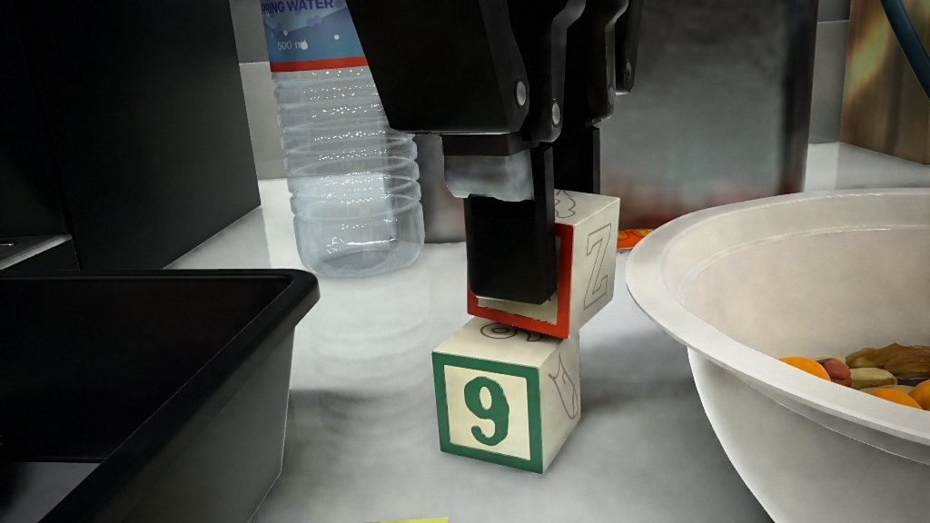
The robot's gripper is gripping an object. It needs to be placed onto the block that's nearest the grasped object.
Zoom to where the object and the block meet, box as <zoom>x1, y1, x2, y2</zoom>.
<zoom>340, 170, 680, 510</zoom>
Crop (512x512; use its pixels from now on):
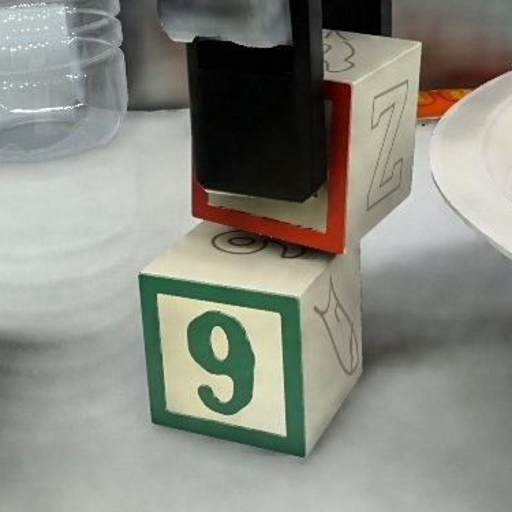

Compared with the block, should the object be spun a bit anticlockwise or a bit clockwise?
anticlockwise

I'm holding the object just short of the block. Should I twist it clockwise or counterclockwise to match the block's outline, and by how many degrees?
Counterclockwise, 5 degrees.

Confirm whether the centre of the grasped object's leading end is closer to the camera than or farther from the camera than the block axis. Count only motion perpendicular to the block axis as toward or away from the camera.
Farther

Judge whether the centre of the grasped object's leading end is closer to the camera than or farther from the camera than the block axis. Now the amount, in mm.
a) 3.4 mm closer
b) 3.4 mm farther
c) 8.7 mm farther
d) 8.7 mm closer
c

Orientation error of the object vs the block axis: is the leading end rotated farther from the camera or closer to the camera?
Farther

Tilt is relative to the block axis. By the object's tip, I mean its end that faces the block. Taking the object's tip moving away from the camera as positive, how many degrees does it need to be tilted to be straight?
-2°

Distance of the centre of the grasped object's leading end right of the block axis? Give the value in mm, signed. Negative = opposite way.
9.6

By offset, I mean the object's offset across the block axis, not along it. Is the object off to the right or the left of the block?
It's off to the right.

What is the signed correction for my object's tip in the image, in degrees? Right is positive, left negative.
4°

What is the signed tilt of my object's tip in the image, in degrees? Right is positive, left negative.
-4°

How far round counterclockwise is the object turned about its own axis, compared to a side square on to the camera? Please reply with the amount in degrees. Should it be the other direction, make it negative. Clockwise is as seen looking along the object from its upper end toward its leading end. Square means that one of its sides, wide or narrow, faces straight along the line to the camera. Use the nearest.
-26
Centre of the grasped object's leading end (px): [303, 206]
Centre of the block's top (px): [252, 249]
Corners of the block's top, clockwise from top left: [135, 272], [213, 209], [361, 227], [299, 297]
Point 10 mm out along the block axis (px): [249, 195]
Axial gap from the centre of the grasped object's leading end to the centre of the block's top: 4.3 mm
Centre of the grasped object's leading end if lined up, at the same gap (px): [250, 226]
